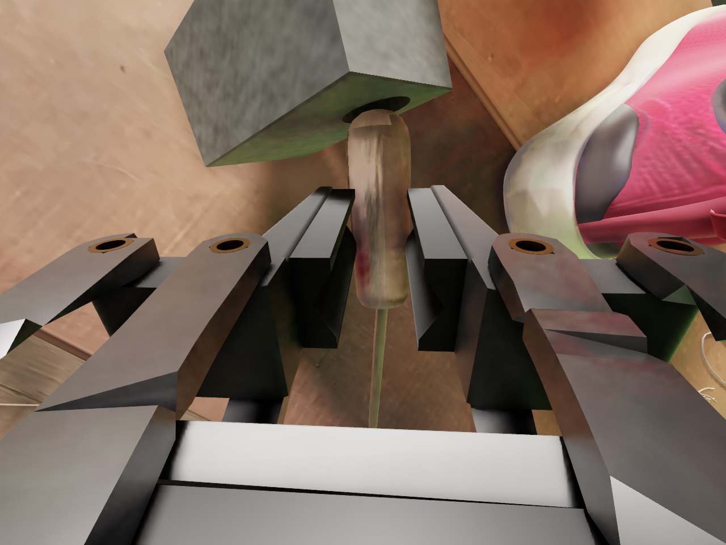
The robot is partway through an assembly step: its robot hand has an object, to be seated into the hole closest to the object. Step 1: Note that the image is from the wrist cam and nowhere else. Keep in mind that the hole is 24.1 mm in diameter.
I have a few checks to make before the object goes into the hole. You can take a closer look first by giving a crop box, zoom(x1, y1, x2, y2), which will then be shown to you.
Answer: zoom(280, 0, 580, 300)
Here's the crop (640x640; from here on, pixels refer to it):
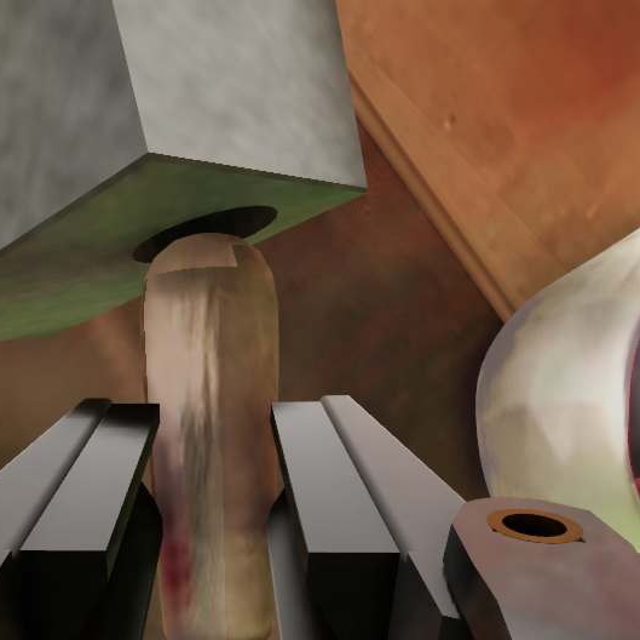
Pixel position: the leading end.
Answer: (206, 238)
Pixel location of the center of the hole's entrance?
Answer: (204, 236)
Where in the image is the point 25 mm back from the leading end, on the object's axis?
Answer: (211, 402)
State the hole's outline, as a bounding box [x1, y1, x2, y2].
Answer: [132, 205, 277, 262]
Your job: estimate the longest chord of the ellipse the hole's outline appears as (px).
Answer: 152
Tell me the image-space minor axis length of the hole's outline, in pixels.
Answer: 36
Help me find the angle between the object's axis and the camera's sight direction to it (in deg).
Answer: 77.7
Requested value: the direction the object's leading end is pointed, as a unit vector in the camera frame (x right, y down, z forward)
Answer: [-0.04, -0.97, -0.25]
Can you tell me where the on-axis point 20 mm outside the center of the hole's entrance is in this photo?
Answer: (232, 362)
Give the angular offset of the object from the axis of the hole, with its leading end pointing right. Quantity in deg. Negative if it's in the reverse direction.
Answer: 12.0
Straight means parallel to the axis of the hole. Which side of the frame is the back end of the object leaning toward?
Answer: Left
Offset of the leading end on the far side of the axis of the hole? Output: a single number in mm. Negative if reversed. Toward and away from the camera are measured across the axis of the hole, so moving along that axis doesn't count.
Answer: -3.2
